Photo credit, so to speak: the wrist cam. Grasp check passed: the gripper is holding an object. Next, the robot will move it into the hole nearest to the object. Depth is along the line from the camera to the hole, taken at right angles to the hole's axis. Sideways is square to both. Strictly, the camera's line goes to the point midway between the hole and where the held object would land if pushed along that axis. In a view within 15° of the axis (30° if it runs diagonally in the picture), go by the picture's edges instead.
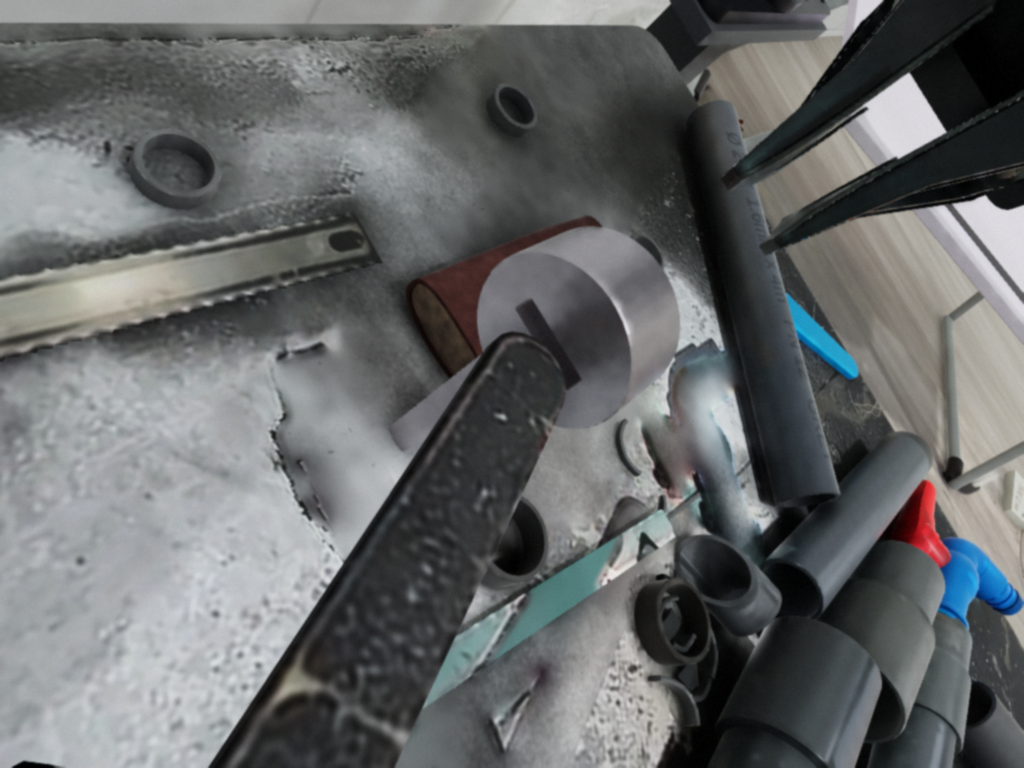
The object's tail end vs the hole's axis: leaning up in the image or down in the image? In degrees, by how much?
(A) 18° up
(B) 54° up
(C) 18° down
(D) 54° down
C
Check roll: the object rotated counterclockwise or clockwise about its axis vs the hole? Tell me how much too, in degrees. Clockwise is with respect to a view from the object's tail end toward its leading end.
counterclockwise, 3°
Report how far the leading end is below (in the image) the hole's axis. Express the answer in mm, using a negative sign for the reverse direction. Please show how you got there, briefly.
Leading end at [540, 349], hole at [548, 344]
Gap along the axis ≈ 3.1 mm
Pushed straight in, it lands at [548, 344]
Its miss has a component of 0.3 px down in the image
Scale that way ≈ 4.57 px/mm
Offset = 0.3 / 4.57 = 0.1 mm
=> 0.1
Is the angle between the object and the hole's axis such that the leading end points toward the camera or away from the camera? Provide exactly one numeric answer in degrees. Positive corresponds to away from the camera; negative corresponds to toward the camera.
7
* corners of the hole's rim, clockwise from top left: [514, 307], [530, 296], [583, 382], [566, 391]
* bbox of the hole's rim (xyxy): [514, 296, 583, 391]
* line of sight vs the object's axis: 40°
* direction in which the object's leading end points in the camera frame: [0.34, -0.59, 0.73]
